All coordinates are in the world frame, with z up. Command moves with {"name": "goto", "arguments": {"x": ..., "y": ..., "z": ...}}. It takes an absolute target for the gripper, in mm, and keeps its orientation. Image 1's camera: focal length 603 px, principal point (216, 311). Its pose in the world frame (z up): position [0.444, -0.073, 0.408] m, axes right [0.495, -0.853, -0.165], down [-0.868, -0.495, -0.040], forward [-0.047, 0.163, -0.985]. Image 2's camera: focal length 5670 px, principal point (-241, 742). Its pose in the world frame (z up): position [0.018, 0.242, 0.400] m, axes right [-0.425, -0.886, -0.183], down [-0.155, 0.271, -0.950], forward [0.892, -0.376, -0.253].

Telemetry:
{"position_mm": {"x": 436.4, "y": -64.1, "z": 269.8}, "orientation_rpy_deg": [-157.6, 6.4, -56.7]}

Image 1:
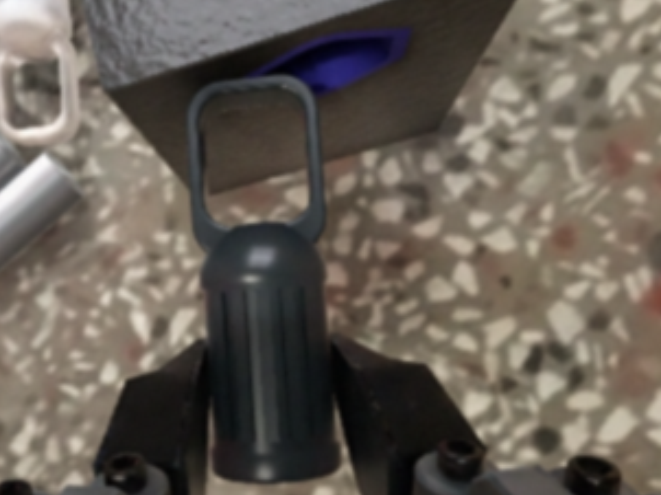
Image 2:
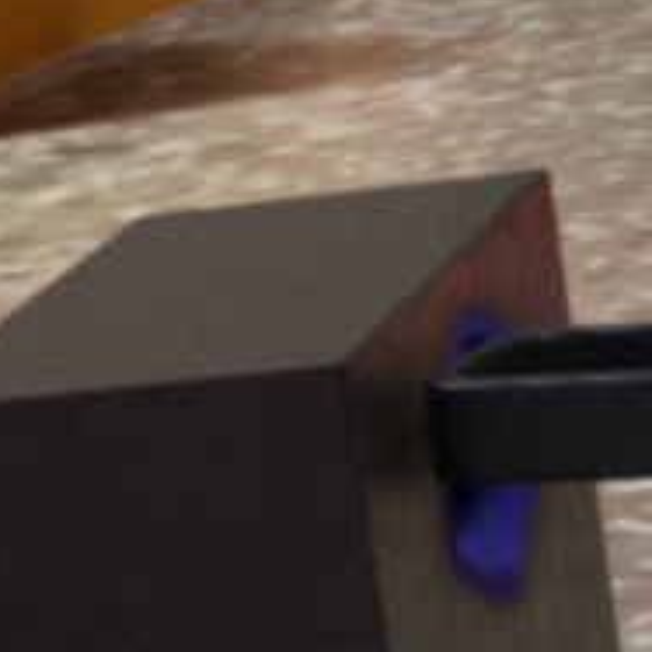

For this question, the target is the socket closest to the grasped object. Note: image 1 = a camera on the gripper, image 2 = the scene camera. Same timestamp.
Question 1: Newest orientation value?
[-157.6, 6.4, -56.7]
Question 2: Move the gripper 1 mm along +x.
{"name": "goto", "arguments": {"x": 437.4, "y": -64.1, "z": 269.8}}
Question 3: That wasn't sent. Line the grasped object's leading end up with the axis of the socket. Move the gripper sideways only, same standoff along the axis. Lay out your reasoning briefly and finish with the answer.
Now at {"x": 436.4, "y": -64.1, "z": 269.8}
Move by {"x": 11.3, "y": -11.7, "z": -8.8}
x: 436.4 + 11.3 = 447.7
y: -64.1 - 11.7 = -75.8
z: 269.8 - 8.8 = 261.0
Answer: {"name": "goto", "arguments": {"x": 447.7, "y": -75.8, "z": 261.0}}
